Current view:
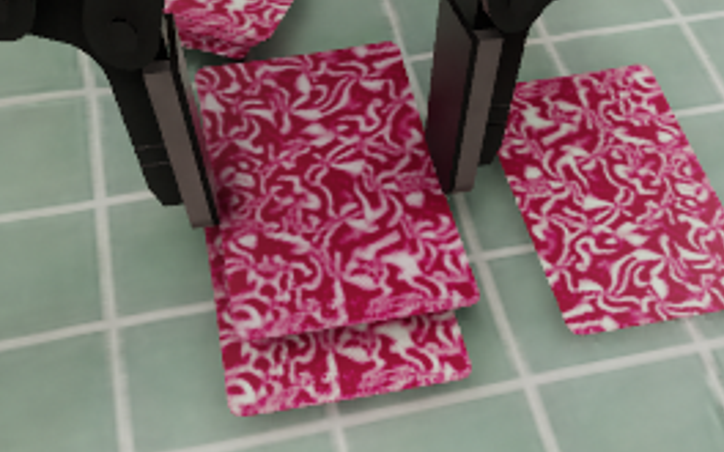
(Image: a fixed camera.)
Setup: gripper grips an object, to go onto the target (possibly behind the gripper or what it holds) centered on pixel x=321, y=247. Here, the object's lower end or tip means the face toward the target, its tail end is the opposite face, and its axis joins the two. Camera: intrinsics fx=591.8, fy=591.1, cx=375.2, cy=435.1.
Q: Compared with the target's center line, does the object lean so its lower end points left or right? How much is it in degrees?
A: Right, 1 degree

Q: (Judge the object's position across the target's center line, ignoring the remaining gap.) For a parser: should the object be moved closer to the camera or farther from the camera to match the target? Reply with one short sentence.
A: It should be moved closer to the camera.
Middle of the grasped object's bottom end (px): x=327, y=183
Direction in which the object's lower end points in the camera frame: [-0.04, 0.36, 0.93]
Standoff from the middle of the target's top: 6 mm
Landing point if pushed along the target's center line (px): x=328, y=200
